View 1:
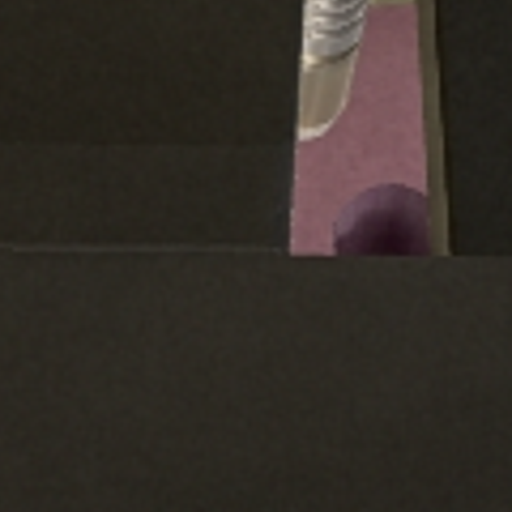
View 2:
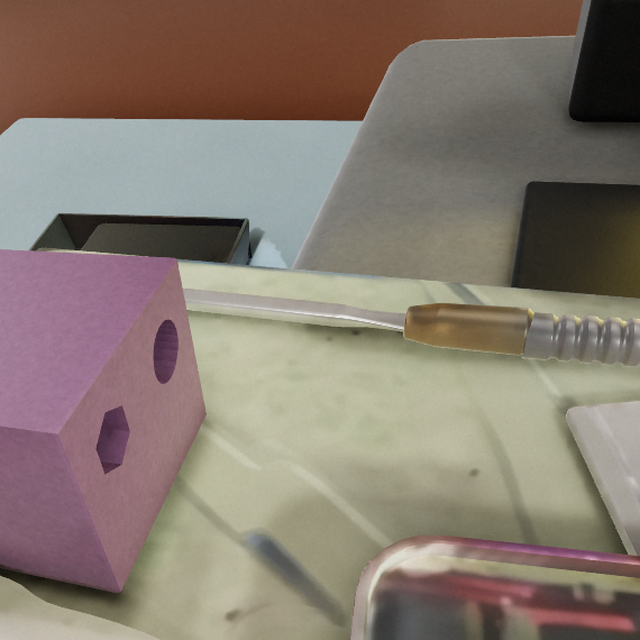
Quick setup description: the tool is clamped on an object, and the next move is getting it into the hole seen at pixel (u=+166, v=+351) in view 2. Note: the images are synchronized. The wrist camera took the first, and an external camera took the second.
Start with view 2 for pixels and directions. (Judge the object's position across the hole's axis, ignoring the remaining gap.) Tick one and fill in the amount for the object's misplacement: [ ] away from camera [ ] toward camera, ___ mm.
Away from camera, 7 mm
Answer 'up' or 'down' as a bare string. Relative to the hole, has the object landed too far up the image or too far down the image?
up
